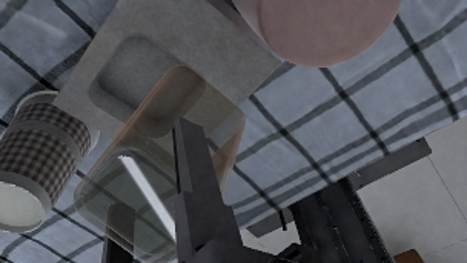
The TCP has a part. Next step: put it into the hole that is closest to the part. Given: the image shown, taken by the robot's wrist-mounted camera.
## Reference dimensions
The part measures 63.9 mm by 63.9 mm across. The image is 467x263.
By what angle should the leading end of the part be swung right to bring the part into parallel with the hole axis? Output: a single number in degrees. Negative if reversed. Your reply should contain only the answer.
-13
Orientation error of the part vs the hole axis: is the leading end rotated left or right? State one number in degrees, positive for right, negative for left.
13
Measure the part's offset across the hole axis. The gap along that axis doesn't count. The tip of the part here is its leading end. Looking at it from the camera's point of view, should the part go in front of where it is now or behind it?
front
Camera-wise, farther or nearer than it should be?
Farther
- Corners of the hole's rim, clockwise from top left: [131, 24], [213, 83], [158, 143], [81, 97]
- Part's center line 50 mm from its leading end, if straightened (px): [185, 170]
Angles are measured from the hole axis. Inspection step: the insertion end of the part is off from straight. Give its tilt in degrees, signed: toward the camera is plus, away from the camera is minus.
-6°
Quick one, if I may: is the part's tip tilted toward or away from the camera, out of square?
Away
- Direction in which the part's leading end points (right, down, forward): [0.20, -0.41, 0.89]
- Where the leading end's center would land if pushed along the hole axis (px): [187, 113]
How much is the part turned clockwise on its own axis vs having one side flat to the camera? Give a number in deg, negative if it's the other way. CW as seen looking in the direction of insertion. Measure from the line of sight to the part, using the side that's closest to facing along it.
13
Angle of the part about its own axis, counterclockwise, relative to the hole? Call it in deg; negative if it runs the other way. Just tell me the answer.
1
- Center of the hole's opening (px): [146, 90]
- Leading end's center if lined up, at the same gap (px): [144, 97]
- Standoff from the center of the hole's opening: 9.5 mm
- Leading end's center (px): [187, 120]
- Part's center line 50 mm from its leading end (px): [167, 159]
